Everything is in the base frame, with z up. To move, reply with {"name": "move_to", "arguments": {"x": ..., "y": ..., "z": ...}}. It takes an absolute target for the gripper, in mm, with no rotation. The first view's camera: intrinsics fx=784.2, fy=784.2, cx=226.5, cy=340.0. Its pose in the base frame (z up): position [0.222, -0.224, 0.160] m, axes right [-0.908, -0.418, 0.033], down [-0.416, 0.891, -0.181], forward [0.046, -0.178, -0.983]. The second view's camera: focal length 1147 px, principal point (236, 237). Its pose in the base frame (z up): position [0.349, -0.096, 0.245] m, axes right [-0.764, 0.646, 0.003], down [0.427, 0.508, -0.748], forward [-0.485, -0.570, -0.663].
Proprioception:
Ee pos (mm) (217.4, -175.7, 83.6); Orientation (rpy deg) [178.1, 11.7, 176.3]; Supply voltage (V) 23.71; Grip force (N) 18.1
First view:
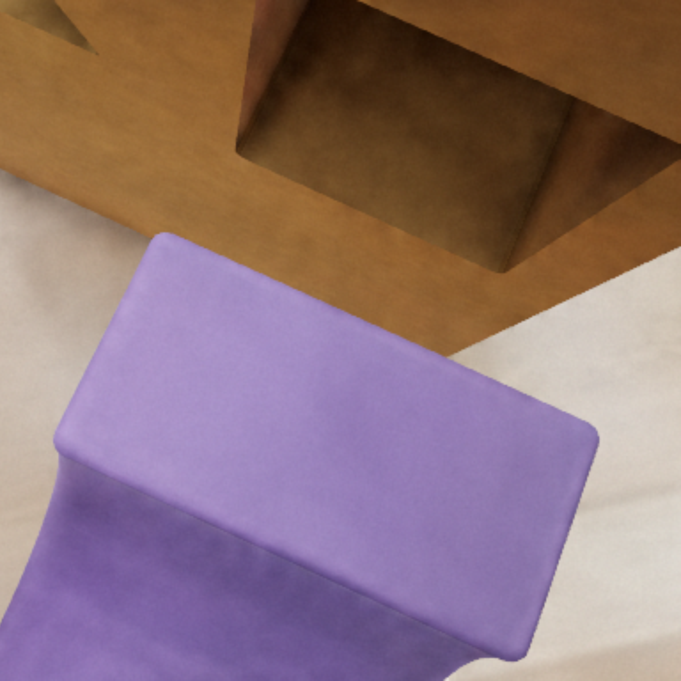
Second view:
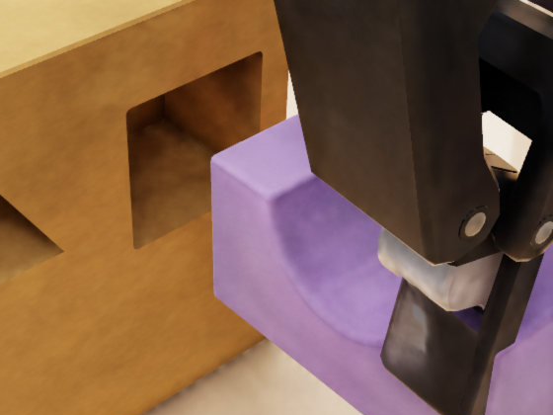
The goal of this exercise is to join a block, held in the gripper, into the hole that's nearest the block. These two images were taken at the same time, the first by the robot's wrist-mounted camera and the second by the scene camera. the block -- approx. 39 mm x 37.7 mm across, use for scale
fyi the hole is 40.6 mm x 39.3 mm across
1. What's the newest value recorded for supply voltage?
23.71 V
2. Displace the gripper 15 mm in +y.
{"name": "move_to", "arguments": {"x": 217.4, "y": -160.7, "z": 83.6}}
